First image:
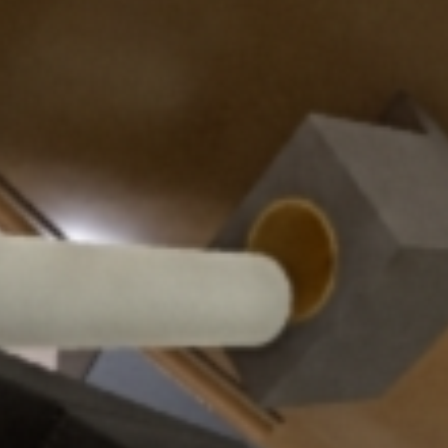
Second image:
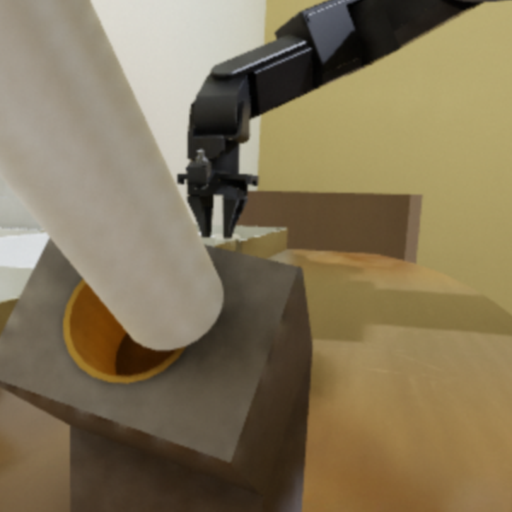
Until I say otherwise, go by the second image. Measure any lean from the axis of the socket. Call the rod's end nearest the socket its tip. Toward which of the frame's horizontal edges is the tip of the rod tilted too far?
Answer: Toward the bottom edge
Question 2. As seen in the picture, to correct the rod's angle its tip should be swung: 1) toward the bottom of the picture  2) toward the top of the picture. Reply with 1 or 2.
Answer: 2
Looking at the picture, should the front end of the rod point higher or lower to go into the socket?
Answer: higher
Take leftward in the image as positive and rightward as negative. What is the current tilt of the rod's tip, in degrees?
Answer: -4°
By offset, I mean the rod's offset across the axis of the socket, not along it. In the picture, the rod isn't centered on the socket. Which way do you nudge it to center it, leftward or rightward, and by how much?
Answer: Leftward, 8.7 mm
